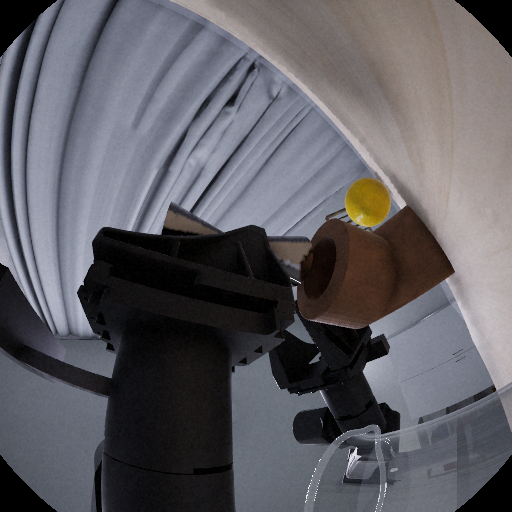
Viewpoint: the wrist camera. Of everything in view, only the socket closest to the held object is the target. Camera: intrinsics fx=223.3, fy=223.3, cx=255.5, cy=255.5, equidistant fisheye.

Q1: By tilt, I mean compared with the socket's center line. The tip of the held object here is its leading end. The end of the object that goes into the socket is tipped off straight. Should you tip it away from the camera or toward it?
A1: toward
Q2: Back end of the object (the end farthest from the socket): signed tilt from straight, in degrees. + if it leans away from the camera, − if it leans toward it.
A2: -13°
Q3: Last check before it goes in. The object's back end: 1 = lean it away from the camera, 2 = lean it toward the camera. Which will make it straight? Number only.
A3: 1
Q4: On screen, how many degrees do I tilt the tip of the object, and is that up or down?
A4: 2°, down
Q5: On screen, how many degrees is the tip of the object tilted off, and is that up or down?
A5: 2°, up
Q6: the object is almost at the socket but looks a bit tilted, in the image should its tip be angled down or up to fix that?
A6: its tip should be angled down.
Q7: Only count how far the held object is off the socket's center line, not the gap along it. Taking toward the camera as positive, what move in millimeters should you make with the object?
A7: 29.2 mm
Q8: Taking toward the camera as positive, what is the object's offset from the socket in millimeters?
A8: -29.2 mm
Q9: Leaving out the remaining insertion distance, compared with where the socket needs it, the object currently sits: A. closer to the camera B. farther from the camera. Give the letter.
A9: B
